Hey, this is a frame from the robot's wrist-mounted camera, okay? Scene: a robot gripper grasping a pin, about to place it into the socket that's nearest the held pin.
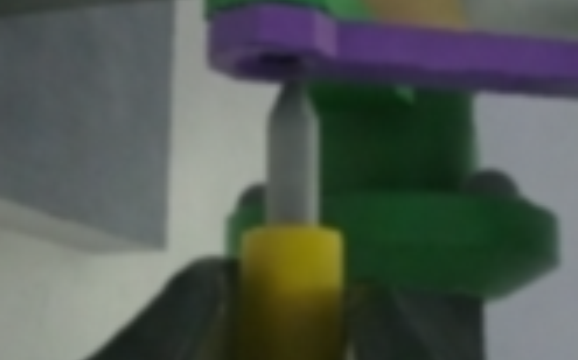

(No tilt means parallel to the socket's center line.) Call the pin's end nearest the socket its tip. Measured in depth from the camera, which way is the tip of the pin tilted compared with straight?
Away from the camera
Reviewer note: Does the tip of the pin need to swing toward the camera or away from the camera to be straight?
The tip needs to swing 5° toward the camera.
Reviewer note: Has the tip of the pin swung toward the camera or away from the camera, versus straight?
The tip has swung 5° away from the camera.
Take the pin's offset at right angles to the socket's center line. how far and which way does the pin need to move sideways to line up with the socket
3 mm left
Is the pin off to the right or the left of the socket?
It's off to the right.
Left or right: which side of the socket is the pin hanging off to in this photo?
right
